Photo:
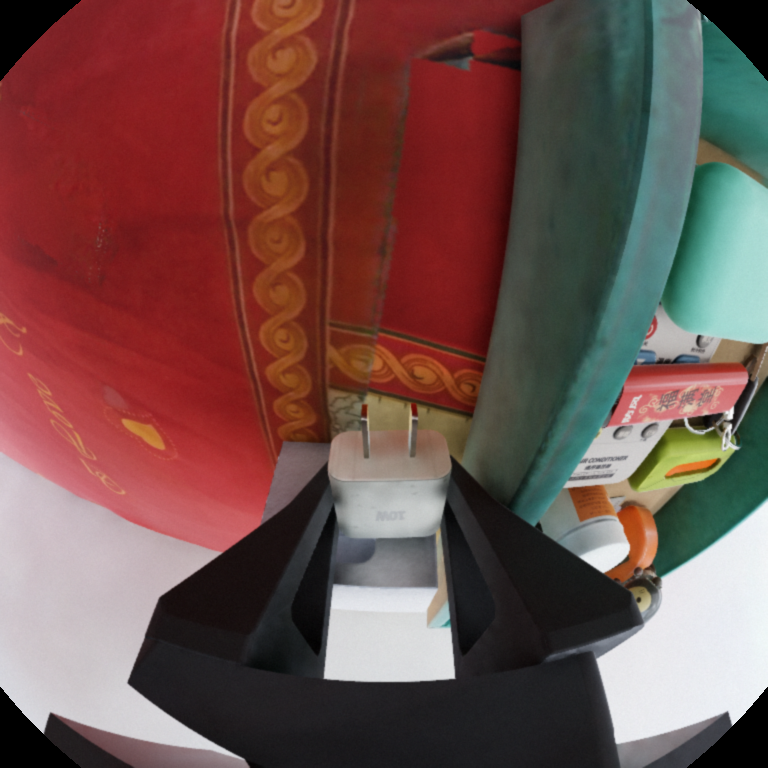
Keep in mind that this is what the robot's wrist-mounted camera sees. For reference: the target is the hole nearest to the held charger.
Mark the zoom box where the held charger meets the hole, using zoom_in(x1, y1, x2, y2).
zoom_in(260, 360, 620, 720)
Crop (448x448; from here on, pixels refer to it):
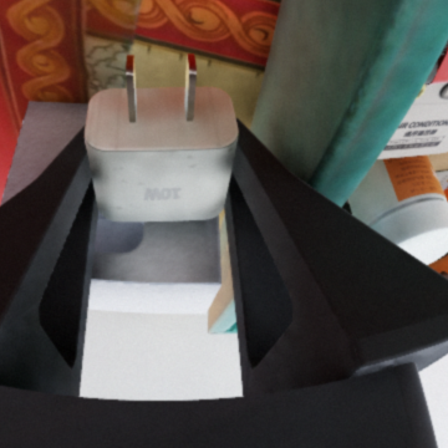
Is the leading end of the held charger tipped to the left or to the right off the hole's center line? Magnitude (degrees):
Left, 3°
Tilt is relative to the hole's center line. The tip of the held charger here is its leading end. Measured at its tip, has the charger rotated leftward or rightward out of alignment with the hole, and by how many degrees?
Leftward, 3°
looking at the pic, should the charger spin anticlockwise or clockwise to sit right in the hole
clockwise
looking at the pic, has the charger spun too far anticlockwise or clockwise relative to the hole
anticlockwise
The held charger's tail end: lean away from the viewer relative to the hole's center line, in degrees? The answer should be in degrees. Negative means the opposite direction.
9
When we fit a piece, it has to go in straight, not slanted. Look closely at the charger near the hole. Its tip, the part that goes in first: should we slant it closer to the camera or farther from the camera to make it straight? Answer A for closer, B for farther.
B
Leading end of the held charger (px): [160, 192]
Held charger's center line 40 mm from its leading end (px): [160, 83]
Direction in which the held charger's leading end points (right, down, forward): [0.01, 0.84, 0.54]
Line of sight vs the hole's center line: 25°
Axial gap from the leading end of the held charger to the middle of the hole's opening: 5.4 mm
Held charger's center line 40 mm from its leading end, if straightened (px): [159, 104]
